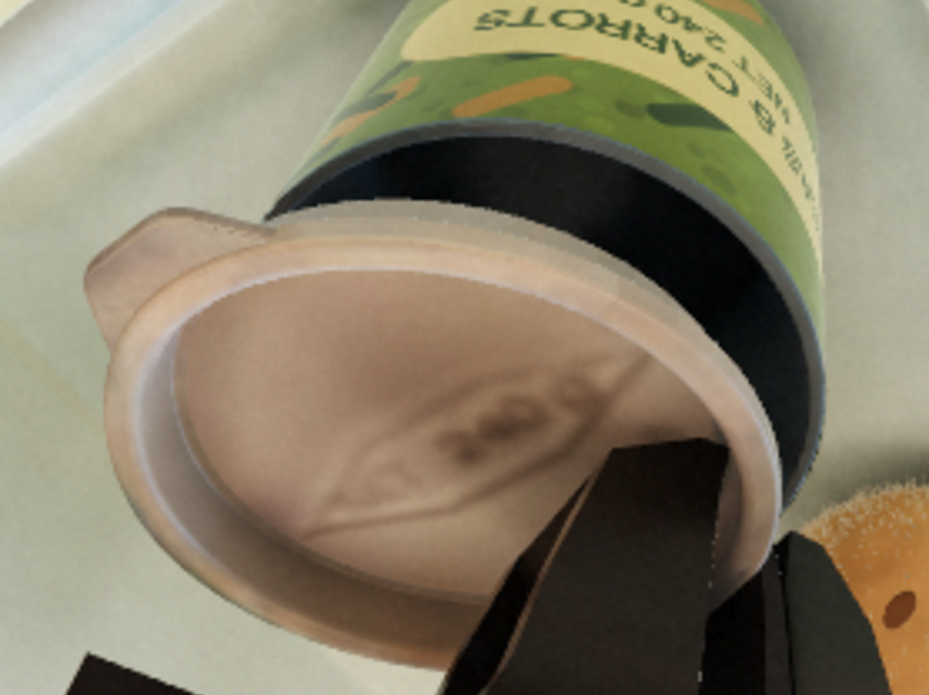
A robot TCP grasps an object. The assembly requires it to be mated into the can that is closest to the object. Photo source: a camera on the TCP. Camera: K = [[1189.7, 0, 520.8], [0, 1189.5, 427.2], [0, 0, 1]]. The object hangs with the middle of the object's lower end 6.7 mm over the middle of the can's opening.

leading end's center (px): (451,429)
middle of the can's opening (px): (515,401)
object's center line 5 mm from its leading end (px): (444,468)
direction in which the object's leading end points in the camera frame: [0.10, -0.75, 0.66]
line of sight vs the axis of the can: 39.7°
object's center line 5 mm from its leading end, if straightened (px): (440,462)
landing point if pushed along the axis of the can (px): (465,389)
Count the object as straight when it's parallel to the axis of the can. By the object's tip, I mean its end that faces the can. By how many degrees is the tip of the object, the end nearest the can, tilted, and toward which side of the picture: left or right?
6.0° to the left
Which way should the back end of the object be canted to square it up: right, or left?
It should be canted left.
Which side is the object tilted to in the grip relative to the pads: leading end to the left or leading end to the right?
left
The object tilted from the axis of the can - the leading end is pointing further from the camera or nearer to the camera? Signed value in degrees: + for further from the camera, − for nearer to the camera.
-7.6
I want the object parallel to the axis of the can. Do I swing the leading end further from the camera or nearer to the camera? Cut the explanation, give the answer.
further
